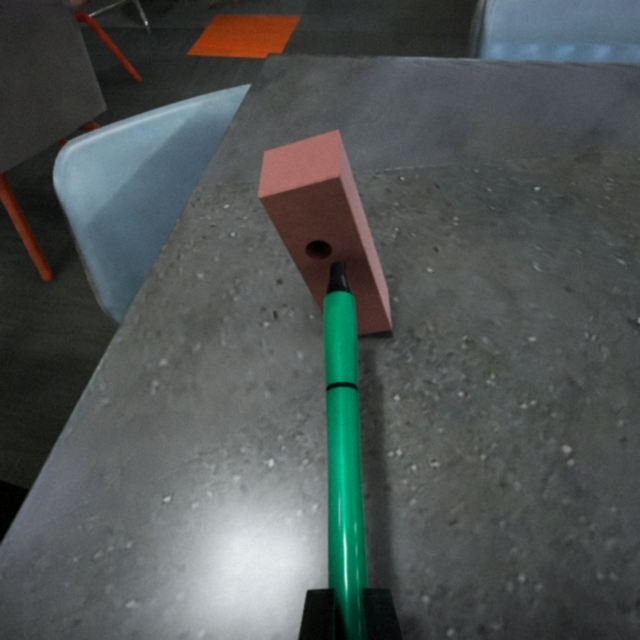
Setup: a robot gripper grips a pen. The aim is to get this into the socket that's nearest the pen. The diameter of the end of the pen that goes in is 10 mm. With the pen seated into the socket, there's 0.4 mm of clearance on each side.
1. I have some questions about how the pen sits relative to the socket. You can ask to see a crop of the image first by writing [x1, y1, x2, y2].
[260, 200, 410, 350]
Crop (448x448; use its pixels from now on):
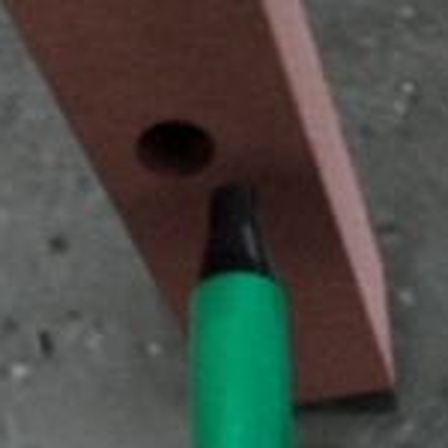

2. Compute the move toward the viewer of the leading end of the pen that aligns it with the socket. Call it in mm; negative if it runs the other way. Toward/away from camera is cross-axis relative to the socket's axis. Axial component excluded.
2.9

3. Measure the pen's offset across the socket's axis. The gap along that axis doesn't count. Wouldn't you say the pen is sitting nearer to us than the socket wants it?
No
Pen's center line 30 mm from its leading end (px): (239, 385)

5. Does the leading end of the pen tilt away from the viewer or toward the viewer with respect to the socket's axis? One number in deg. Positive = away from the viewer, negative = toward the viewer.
-1

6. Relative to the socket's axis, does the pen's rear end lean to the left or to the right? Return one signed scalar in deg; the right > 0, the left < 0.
1
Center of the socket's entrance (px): (175, 150)
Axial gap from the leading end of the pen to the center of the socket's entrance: 5.4 mm

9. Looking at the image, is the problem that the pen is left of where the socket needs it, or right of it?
It's right of it.
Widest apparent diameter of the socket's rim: 80 px
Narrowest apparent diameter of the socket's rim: 57 px
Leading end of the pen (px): (233, 194)
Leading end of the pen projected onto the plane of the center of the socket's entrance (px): (232, 165)
